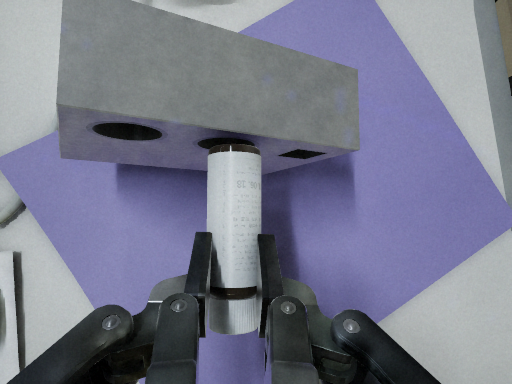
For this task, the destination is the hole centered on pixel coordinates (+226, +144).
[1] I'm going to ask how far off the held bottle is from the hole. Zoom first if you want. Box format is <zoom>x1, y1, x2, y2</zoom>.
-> <zoom>100, 104, 380, 384</zoom>
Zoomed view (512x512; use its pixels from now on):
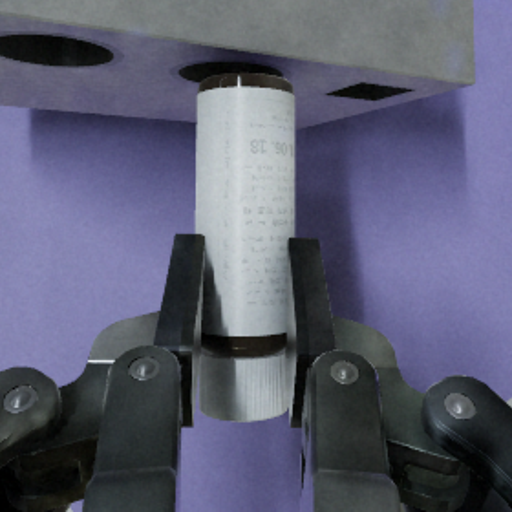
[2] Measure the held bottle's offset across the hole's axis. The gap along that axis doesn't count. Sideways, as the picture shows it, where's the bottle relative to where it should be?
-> Too far right
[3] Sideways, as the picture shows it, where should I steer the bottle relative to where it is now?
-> Further left
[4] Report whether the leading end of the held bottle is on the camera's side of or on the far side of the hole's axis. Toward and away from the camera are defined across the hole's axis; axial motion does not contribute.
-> Camera's side
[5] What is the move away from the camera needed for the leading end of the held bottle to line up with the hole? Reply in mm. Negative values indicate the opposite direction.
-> 15.8
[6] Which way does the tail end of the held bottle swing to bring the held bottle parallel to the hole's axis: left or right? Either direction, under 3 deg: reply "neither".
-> neither
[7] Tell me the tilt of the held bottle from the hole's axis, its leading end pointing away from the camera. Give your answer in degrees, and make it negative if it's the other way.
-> 0
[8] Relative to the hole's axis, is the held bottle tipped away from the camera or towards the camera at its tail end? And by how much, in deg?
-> 0 deg
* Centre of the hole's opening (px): (231, 74)
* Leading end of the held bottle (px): (246, 82)
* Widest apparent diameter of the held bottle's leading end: 95 px
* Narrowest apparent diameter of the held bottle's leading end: 21 px
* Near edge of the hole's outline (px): (230, 61)
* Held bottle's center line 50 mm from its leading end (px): (244, 288)
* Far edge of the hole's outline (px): (231, 86)
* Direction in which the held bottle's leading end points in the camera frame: [0.00, -0.99, 0.10]
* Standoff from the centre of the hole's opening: 5.5 mm
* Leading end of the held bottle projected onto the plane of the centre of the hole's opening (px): (246, 60)
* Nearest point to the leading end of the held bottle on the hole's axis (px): (230, 94)
